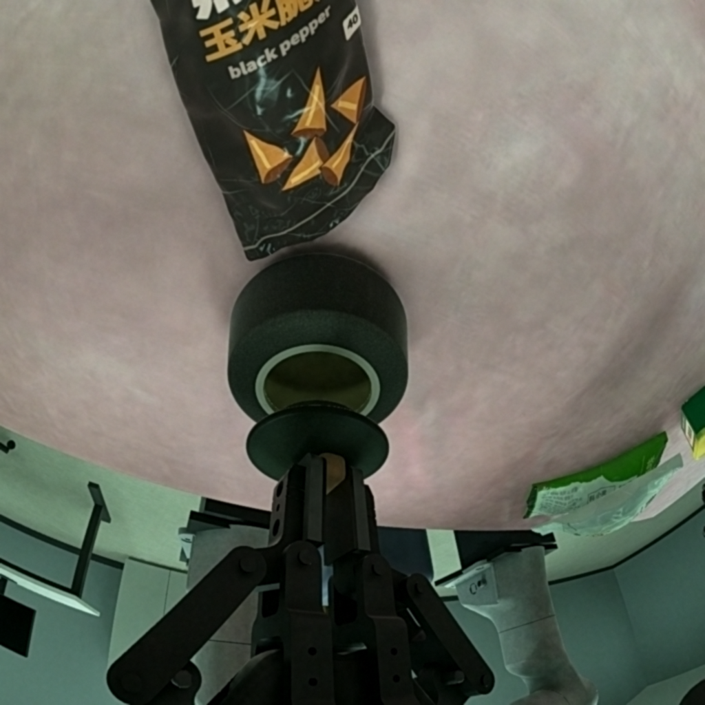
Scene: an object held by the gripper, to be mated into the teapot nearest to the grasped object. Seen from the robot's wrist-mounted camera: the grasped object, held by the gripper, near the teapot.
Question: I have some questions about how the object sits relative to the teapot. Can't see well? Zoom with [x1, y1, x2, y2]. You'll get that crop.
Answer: [230, 320, 410, 500]
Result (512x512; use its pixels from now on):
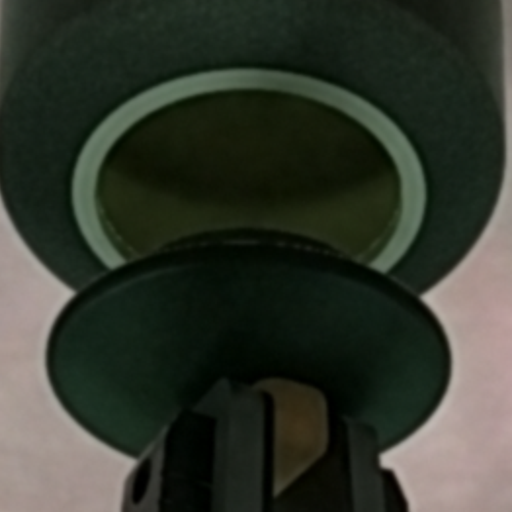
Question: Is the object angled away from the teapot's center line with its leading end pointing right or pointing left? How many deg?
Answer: 0.6° right
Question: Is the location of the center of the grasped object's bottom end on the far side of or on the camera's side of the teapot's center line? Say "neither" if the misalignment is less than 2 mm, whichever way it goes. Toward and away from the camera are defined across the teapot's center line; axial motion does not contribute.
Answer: Far side
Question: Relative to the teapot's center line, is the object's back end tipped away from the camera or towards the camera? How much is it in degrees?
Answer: 0.8° away
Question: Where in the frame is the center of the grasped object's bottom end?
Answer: (249,316)
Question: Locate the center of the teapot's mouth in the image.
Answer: (248,209)
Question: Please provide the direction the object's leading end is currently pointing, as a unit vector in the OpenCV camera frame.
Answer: [-0.05, -0.65, 0.76]
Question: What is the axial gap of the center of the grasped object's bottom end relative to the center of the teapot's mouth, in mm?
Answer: 18.1
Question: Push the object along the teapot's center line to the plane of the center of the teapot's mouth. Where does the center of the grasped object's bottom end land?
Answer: (249,230)
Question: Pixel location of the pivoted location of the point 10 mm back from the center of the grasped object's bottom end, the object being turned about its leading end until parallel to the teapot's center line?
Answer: (249,369)
